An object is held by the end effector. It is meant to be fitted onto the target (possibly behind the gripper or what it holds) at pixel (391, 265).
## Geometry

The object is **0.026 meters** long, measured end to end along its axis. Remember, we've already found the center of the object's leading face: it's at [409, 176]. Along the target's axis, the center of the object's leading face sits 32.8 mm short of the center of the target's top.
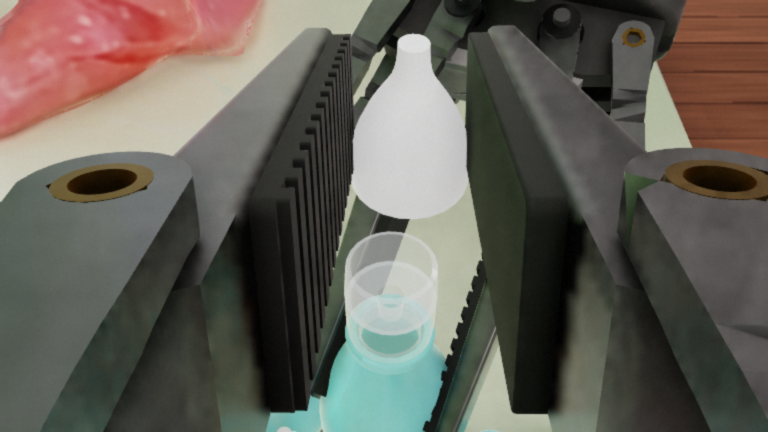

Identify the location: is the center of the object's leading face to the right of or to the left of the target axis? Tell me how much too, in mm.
right, 3 mm

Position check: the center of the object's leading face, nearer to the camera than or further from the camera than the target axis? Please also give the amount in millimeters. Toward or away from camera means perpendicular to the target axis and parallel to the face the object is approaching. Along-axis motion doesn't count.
nearer, 7 mm
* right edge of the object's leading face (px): [468, 177]
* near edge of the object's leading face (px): [408, 220]
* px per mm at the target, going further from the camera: 3.8
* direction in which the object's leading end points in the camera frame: [0.00, 0.67, 0.74]
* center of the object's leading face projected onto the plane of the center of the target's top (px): [405, 293]
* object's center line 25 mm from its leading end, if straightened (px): [413, 48]
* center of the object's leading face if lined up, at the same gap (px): [392, 146]
